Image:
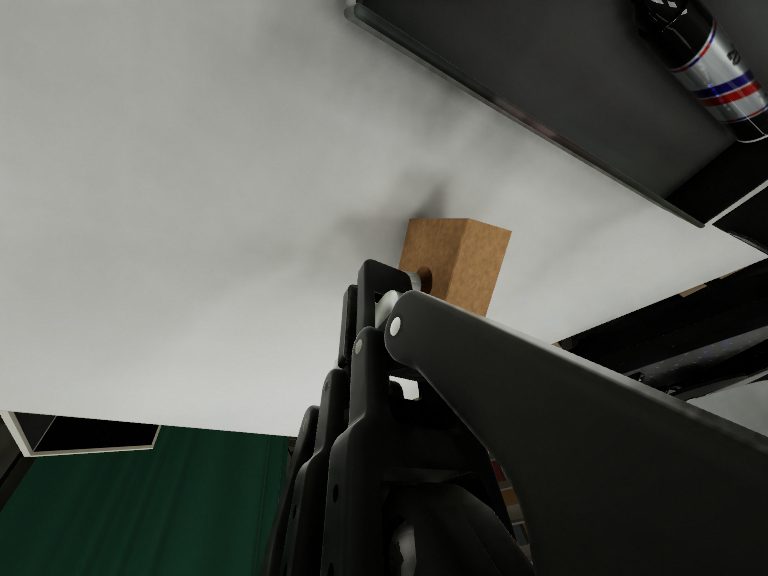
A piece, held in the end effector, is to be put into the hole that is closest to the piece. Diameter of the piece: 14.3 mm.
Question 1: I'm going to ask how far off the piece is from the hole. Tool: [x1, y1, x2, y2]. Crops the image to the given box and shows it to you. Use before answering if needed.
[380, 230, 480, 330]
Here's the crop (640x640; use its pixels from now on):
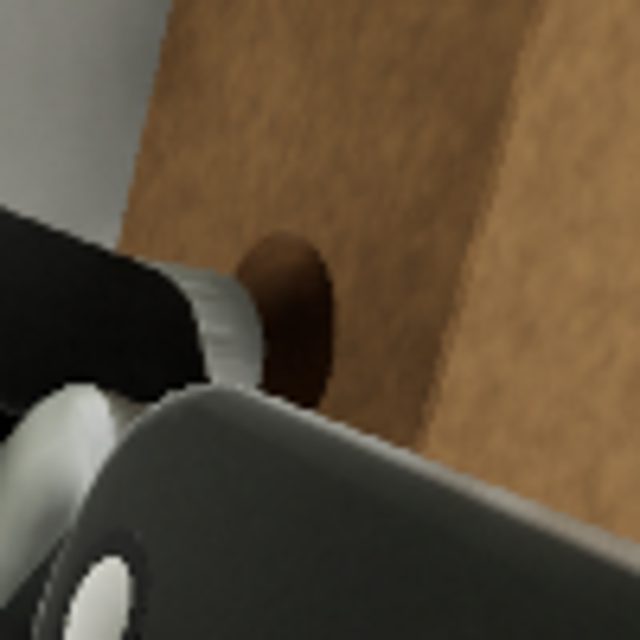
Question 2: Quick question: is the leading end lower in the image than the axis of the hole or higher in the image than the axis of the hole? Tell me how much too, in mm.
2 mm lower
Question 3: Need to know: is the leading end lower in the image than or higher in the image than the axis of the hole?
Lower
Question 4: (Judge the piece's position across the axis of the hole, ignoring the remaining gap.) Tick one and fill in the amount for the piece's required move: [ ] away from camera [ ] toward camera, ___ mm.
Away from camera, 3 mm
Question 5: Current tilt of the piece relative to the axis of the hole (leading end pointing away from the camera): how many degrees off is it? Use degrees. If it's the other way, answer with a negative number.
13
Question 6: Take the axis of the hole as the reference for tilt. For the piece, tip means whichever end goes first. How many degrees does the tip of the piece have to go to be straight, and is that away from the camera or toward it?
13°, toward the camera
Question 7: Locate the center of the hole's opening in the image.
(268, 346)
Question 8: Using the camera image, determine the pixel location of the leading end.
(202, 360)
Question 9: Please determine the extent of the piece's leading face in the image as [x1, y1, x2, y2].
[145, 270, 265, 449]
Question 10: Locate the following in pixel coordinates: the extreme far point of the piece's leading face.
(146, 351)
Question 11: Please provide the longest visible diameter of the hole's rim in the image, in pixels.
234
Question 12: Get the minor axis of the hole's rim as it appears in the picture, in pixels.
122
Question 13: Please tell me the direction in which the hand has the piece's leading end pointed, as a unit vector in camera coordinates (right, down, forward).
[0.82, 0.09, 0.57]
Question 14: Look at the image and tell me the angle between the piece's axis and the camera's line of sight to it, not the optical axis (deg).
49
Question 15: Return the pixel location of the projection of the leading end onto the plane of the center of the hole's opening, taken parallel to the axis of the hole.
(287, 372)
